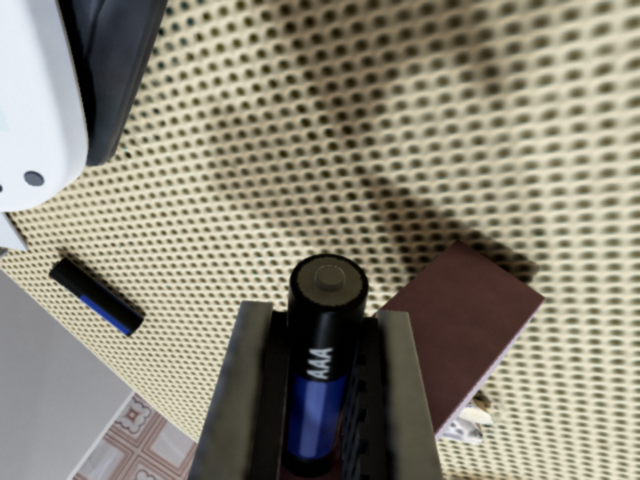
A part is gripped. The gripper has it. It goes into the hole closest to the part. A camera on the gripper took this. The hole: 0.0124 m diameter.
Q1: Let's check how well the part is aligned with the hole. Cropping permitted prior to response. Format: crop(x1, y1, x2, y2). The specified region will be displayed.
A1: crop(230, 280, 430, 480)
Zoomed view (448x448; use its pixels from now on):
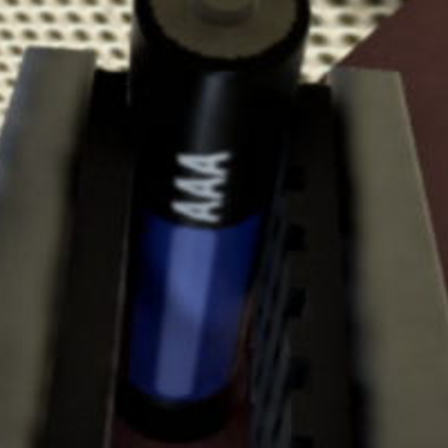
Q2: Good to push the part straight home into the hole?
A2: No. Swing the part's back end 4 degrees right, pivoting on its leading end. Then guide it straight in.
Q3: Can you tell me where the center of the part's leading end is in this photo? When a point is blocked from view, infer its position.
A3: [176, 350]
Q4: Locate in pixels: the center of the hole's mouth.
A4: [175, 367]
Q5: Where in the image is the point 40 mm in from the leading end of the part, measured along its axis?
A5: [218, 37]
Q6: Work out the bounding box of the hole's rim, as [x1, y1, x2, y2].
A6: [101, 297, 248, 443]
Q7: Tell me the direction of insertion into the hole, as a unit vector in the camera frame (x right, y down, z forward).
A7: [-0.14, 0.68, 0.72]
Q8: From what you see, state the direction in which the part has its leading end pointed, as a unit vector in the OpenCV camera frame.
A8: [-0.08, 0.72, 0.69]
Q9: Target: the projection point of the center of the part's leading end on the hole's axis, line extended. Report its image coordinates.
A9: [179, 352]
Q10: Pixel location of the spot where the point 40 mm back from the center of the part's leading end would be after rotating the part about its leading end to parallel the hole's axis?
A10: [260, 62]
